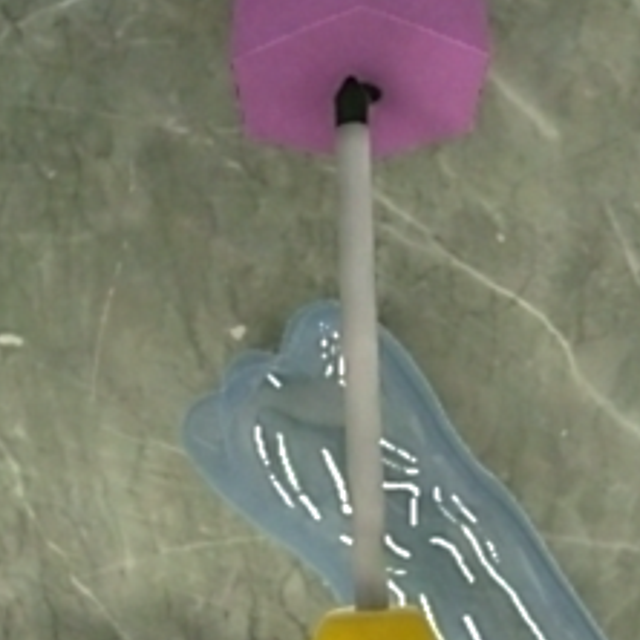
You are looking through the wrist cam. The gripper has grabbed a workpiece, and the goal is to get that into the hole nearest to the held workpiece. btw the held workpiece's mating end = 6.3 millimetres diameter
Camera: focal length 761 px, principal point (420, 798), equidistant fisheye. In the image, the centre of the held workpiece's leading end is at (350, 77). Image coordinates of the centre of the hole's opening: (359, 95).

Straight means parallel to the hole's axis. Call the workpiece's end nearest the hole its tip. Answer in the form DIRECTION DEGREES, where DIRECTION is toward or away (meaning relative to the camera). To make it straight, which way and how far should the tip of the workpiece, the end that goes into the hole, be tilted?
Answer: away 8
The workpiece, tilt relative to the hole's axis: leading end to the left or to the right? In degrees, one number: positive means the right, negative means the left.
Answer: 0
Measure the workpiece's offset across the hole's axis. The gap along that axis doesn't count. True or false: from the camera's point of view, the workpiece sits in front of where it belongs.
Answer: True
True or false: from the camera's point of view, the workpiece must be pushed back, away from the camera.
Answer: True
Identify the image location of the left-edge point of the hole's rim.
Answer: (339, 95)
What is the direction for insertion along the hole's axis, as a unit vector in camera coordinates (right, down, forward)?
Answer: [-0.04, -0.97, -0.23]
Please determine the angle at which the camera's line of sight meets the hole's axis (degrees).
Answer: 50
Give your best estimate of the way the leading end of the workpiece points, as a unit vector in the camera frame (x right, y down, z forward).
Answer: [-0.04, -0.93, -0.37]
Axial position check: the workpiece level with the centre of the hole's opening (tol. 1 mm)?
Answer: Yes
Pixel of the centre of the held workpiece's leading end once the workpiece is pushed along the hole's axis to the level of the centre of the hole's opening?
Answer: (350, 75)
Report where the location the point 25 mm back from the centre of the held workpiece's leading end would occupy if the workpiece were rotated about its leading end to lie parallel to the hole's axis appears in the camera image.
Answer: (352, 183)
